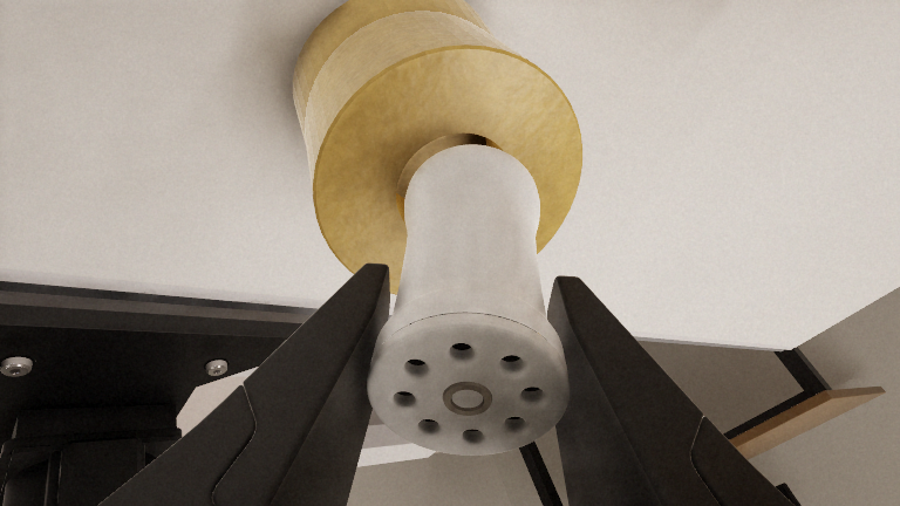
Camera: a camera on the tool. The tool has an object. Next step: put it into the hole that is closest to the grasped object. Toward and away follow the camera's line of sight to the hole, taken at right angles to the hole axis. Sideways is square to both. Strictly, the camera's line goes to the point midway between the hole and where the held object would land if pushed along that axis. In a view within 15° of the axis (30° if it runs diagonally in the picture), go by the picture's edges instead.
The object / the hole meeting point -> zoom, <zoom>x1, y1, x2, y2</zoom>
<zoom>340, 0, 800, 460</zoom>
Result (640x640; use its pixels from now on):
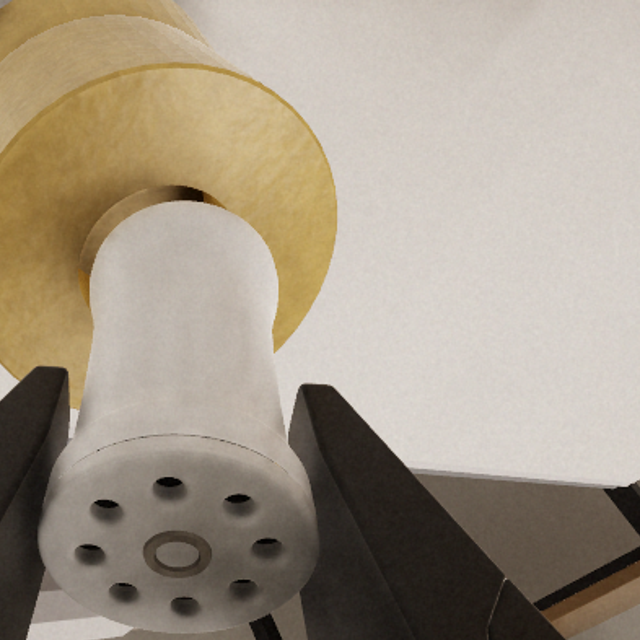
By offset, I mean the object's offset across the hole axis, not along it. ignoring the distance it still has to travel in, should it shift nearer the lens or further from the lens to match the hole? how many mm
further from the lens, 3.3 mm
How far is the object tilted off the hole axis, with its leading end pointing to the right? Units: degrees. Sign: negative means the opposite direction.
16
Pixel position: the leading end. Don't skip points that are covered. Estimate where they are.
[183, 282]
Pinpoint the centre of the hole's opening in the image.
[161, 265]
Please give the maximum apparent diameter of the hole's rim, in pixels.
170 px
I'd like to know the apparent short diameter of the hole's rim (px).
143 px
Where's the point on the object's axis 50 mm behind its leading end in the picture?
[178, 513]
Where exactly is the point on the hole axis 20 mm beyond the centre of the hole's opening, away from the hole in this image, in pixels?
[196, 322]
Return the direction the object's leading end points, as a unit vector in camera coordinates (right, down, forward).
[0.05, -0.59, 0.81]
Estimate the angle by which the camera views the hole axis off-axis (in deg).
32°
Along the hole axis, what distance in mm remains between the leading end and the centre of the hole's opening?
13.1 mm
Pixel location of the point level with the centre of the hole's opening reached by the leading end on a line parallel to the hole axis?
[161, 247]
